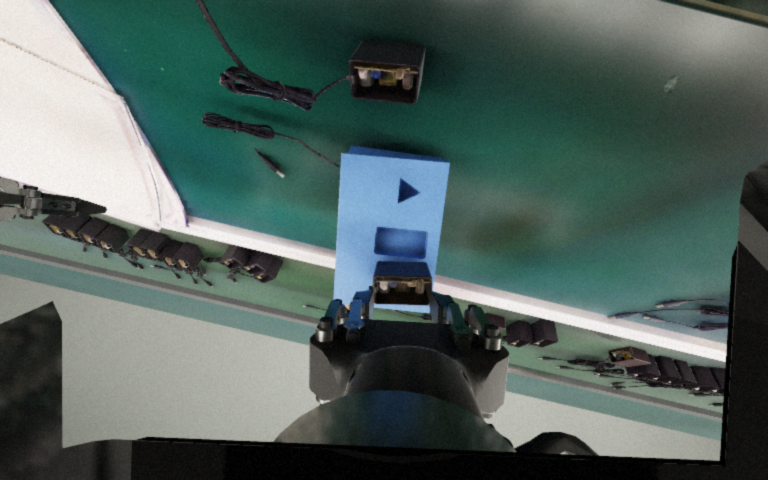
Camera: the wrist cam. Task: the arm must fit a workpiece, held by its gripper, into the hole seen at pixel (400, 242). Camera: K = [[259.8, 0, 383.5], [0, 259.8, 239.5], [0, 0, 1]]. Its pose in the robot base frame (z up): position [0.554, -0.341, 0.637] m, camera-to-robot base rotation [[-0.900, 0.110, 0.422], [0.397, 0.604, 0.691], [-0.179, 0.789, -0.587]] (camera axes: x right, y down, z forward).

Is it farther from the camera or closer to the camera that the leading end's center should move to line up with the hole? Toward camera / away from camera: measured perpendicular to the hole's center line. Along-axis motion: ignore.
closer

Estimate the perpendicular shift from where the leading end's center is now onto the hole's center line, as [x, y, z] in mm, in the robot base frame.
[-4.8, -22.3, -19.7]

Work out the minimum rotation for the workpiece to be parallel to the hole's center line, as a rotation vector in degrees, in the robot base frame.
[2, -1, 0]

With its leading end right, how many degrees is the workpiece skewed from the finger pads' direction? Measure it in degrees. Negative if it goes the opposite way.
0

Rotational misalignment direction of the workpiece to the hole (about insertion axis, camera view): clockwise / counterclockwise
counterclockwise

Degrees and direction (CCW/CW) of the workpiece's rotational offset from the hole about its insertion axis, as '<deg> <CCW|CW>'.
5 CCW
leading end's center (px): (401, 273)
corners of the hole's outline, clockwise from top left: (376, 226), (428, 231), (425, 259), (373, 254)
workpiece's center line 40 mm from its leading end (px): (402, 290)
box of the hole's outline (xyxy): [373, 226, 428, 259]
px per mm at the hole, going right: 1.0
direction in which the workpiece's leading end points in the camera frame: [0.05, -0.23, 0.97]
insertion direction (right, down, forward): [0.05, -0.20, 0.98]
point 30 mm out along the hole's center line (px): (401, 250)

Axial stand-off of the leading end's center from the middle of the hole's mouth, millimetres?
Unclear when looking along the axis: about 0 to 12 mm. A look from the side would settle it.
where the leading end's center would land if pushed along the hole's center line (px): (401, 272)
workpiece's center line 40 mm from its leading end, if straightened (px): (402, 289)
